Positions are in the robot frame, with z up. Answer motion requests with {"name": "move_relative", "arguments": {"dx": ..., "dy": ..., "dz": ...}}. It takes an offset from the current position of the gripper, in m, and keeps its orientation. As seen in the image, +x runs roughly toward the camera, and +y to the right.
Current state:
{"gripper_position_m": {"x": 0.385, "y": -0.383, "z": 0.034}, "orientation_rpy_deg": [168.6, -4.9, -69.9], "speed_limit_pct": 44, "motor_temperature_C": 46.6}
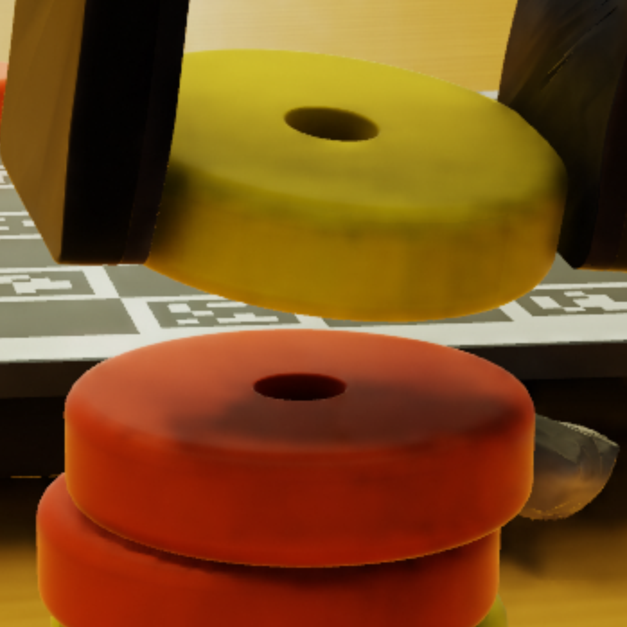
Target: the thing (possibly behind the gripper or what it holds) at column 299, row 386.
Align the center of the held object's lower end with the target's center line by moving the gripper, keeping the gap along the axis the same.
{"name": "move_relative", "arguments": {"dx": -0.001, "dy": -0.001, "dz": 0.000}}
